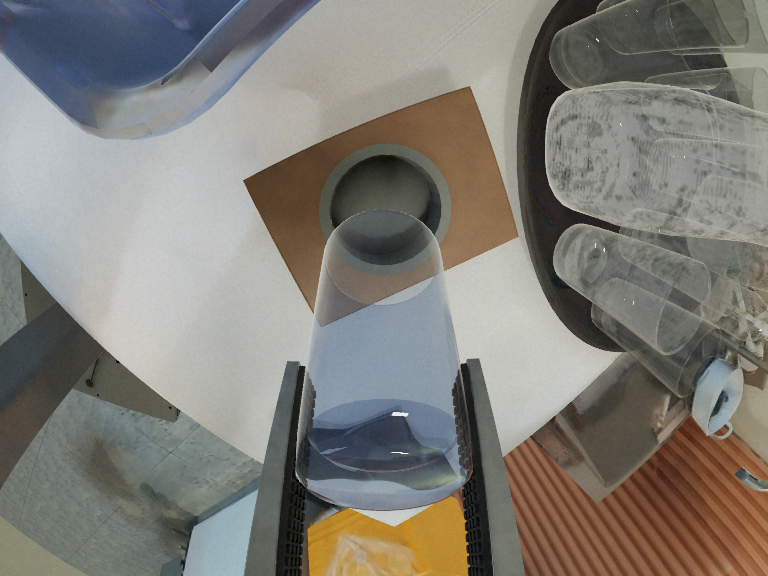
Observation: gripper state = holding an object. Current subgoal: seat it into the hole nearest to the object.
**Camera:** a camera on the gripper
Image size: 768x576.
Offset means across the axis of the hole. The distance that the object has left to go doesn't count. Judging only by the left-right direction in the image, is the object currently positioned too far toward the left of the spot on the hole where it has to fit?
Yes

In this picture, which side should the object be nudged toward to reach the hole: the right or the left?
It should be nudged toward the right.

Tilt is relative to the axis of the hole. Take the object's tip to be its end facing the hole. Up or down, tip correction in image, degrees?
Down 15°

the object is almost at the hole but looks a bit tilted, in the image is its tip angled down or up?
its tip is angled up.

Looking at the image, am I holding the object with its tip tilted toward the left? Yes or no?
No

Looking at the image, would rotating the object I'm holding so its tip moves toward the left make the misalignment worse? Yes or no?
No

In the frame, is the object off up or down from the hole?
down

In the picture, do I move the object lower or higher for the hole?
Move it higher in the picture.
